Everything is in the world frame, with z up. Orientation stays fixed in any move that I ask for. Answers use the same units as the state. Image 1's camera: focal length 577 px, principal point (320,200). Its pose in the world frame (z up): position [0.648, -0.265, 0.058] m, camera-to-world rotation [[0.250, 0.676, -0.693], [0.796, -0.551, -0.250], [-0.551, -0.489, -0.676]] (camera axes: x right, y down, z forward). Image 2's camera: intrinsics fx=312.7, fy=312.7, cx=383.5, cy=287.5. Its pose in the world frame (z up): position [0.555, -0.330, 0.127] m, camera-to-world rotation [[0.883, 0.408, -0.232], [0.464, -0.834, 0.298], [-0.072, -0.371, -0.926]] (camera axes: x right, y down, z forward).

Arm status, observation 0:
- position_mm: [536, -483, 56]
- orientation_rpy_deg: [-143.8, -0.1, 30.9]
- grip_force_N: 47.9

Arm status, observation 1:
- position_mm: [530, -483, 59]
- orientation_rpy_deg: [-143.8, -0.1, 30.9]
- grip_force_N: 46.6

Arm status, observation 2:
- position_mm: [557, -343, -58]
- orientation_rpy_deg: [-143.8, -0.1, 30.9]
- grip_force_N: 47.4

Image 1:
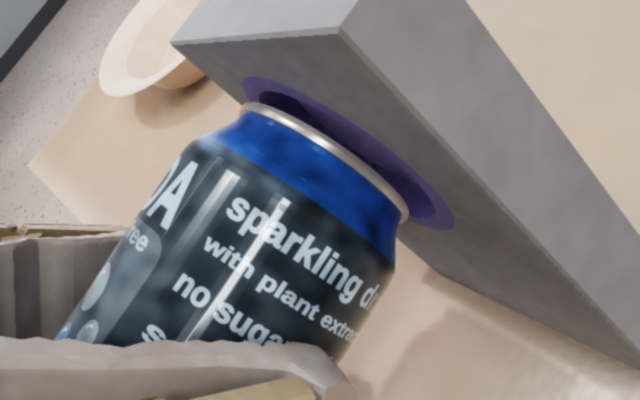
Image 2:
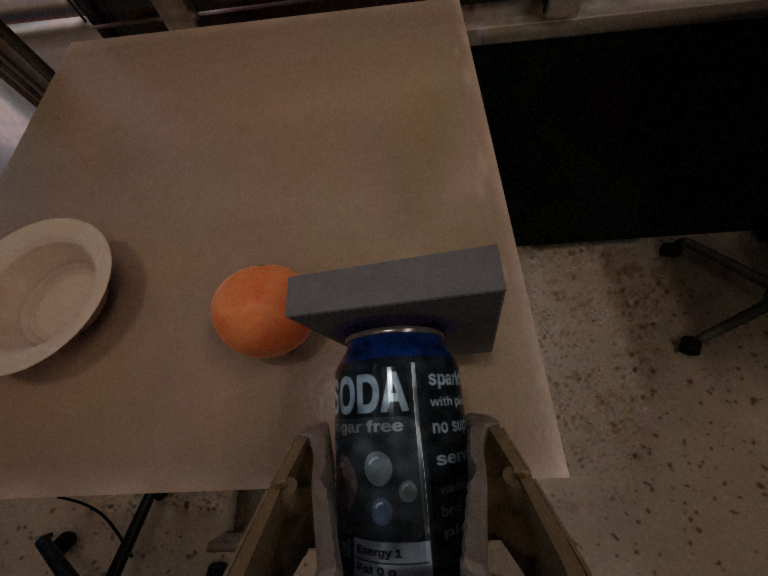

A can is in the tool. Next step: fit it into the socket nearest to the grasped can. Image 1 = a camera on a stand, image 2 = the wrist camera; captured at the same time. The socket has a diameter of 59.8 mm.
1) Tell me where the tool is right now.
[557, -343, -58]
